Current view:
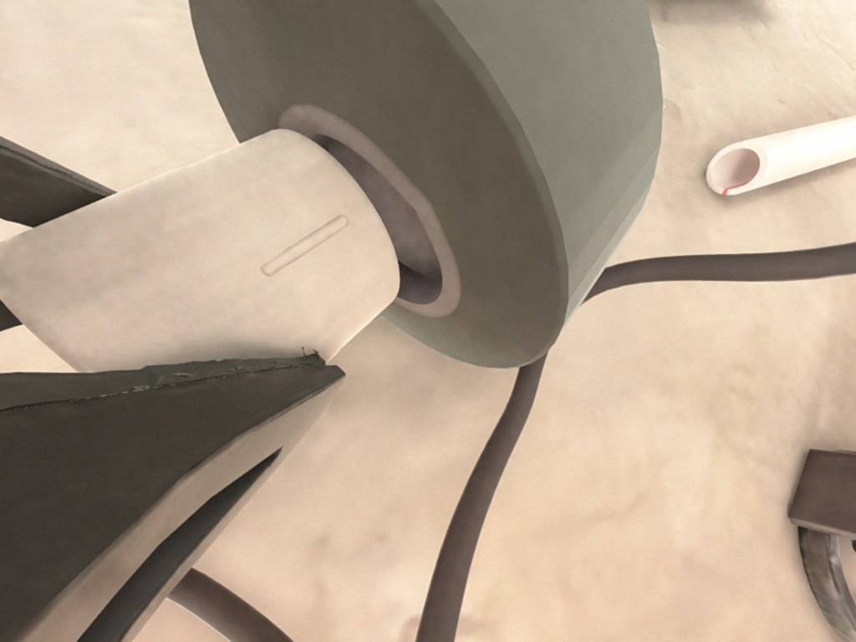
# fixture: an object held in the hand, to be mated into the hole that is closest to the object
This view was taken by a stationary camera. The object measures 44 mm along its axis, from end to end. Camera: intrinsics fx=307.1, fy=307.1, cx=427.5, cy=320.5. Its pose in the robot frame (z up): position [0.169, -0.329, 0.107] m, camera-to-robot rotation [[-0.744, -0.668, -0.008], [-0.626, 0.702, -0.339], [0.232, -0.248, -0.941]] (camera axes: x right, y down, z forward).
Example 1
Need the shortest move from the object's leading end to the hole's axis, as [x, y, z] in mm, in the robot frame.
[-6.1, 0.0, 1.1]
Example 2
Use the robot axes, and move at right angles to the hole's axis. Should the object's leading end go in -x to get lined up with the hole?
Yes
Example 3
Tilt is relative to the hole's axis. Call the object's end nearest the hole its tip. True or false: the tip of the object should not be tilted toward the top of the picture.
False
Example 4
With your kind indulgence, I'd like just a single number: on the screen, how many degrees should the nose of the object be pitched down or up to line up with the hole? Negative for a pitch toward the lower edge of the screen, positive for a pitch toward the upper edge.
+5°
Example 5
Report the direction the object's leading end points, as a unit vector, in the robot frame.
[-0.04, -0.99, -0.12]
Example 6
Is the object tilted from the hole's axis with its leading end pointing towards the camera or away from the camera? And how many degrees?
Away, 6°
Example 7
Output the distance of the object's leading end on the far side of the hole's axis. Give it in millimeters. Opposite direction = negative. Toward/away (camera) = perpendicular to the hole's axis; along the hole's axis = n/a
3.3
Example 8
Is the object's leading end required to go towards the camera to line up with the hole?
Yes
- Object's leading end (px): (333, 230)
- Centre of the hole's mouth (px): (366, 234)
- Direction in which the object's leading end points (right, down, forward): [0.62, -0.64, 0.45]
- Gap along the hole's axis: 4.2 mm
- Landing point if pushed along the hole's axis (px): (346, 219)
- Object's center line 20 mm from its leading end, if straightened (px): (261, 289)
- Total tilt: 7°
